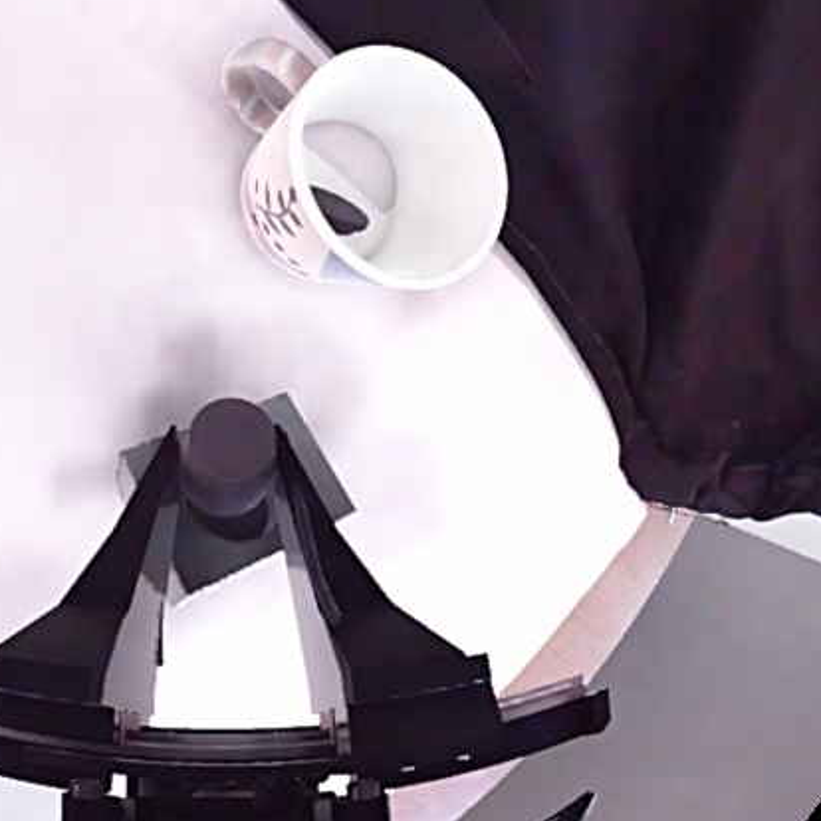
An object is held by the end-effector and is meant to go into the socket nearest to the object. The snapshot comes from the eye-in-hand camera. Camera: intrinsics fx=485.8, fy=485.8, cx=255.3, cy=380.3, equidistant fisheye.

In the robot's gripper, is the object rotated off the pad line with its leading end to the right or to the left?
Left
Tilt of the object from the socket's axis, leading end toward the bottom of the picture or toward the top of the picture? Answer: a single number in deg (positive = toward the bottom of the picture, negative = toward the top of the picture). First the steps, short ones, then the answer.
Leading end at (224, 470)
30 mm back along its center line: (231, 443)
If it were straight, that would be at (248, 427)
The difference has a component of 17.1 px toward the bottom of the picture
At about 3.53 px/mm, that's 17.1 / 3.53 = 4.8 mm
Its rear end leans asin(4.8 / 30) = 9° that way, so its leading end points toward the top of the picture
So: -9
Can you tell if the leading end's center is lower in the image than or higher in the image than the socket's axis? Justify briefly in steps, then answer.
Leading end at (224, 470), socket at (236, 490)
Gap along the axis ≈ 7.3 mm
Pushed straight in, it lands at (220, 478)
Its miss has a component of 10.5 px toward the top of the picture
Scale that way ≈ 2.88 px/mm
Offset = 10.5 / 2.88 = 3.6 mm
So: Higher
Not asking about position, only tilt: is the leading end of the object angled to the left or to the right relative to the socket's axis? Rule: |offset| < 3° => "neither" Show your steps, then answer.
Leading end at (224, 470)
30 mm back along its center line: (231, 443)
If it were straight, that would be at (248, 427)
The difference has a component of 16.8 px to the left
At about 3.86 px/mm, that's 16.8 / 3.86 = 4.4 mm
Its rear end leans asin(4.4 / 30) = 8° that way, so its leading end points to the right
So: Right
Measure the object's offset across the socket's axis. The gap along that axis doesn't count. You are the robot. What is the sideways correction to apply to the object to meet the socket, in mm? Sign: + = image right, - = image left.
+5.5 mm
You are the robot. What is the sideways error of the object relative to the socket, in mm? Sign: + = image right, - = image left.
-5.5 mm
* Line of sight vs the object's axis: 13°
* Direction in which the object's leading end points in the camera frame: [-0.12, 0.40, 0.91]
